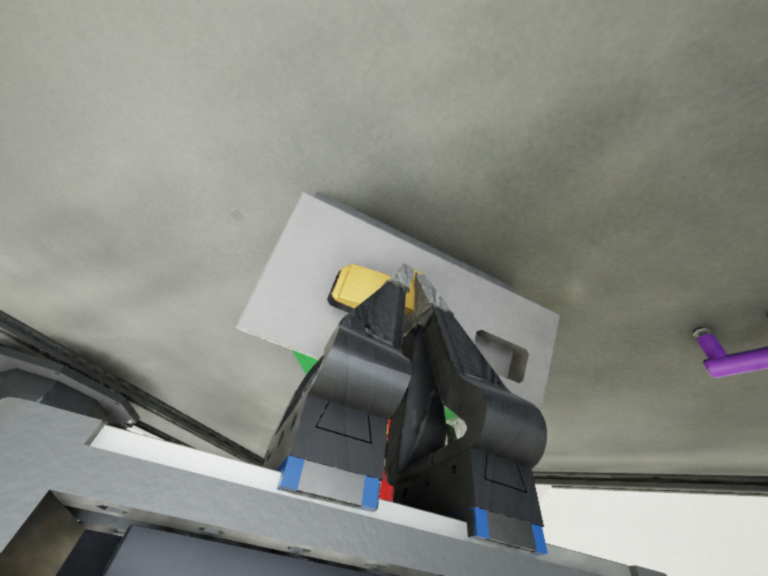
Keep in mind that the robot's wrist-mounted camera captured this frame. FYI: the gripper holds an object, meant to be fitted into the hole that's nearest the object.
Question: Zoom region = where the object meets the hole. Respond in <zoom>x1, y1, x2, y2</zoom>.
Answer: <zoom>290, 230, 450, 390</zoom>
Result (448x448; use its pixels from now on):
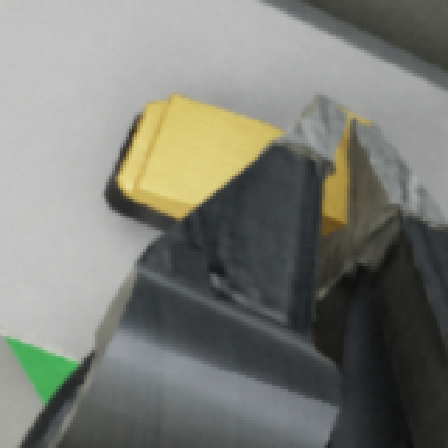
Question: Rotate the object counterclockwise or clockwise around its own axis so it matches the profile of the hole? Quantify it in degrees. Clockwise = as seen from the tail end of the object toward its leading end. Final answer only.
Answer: 0°
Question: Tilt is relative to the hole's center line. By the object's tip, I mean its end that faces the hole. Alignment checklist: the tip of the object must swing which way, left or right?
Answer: right
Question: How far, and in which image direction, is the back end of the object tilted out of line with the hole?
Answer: 6° to the right
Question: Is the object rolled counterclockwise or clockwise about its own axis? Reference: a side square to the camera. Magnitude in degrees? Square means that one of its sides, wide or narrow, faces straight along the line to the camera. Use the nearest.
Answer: Counterclockwise, 25°
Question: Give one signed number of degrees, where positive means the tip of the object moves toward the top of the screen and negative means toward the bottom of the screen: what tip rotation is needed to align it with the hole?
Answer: 10
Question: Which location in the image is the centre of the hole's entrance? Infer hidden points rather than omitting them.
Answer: [211, 193]
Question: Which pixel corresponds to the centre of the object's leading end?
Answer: [223, 184]
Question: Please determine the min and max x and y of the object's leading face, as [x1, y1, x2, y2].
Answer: [111, 97, 323, 271]
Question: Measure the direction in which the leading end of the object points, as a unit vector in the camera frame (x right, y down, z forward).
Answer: [-0.39, 0.35, 0.85]
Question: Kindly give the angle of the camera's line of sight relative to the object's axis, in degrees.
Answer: 29°
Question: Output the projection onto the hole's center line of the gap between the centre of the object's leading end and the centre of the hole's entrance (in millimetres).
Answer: 8 mm
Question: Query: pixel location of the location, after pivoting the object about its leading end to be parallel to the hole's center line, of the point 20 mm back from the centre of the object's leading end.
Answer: [258, 161]
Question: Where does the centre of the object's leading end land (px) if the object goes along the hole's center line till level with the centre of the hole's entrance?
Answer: [211, 192]
